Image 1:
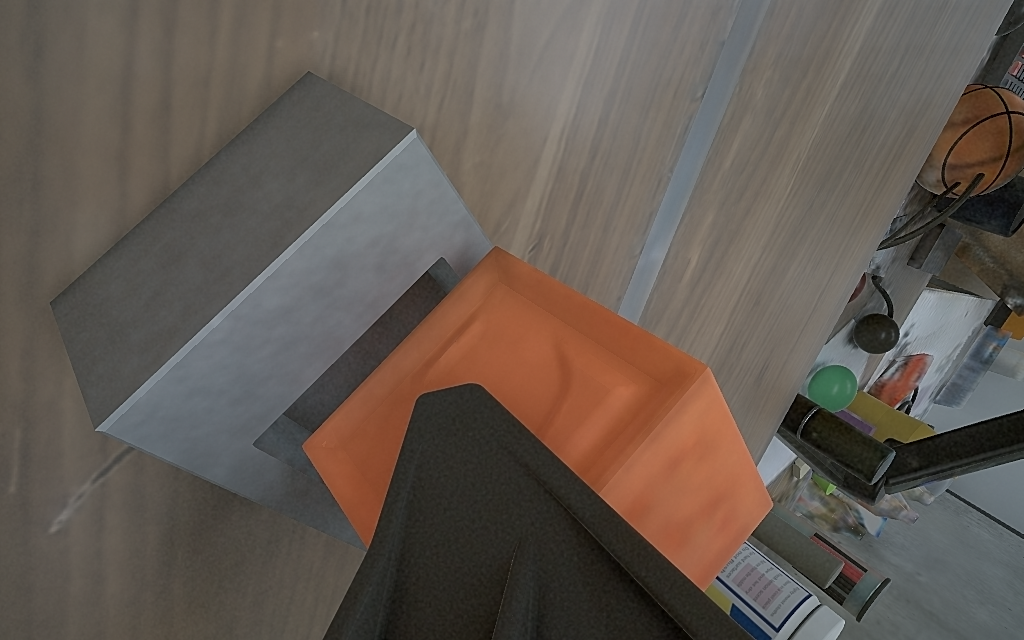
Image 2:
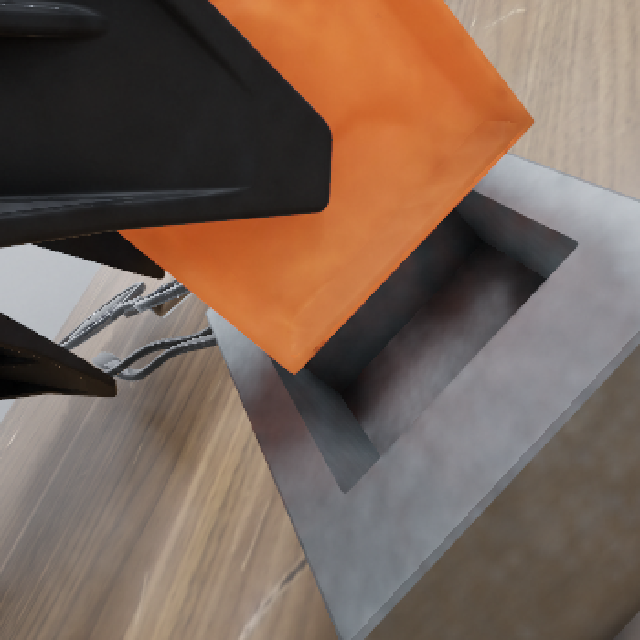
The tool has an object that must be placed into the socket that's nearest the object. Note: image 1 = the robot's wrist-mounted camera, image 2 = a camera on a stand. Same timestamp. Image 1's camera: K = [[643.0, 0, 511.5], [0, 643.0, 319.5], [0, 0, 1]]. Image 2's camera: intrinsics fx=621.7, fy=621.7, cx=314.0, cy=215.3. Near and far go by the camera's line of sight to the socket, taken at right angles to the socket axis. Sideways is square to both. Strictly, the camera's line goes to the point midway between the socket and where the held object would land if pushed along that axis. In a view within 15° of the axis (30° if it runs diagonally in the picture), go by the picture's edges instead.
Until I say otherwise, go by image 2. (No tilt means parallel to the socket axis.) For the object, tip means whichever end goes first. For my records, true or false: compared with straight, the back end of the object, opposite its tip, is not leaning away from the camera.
False
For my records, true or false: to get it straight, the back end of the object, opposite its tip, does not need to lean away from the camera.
True
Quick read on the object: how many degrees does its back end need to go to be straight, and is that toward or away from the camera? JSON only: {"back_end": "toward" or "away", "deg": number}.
{"back_end": "toward", "deg": 6}
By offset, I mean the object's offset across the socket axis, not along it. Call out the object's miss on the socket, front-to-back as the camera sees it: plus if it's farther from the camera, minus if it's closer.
+5 mm
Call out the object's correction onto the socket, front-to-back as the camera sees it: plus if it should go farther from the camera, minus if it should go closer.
-5 mm
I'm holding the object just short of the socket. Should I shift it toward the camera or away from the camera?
I should shift it toward the camera.
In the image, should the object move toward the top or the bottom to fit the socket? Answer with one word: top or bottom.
bottom
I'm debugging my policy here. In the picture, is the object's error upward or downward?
Upward
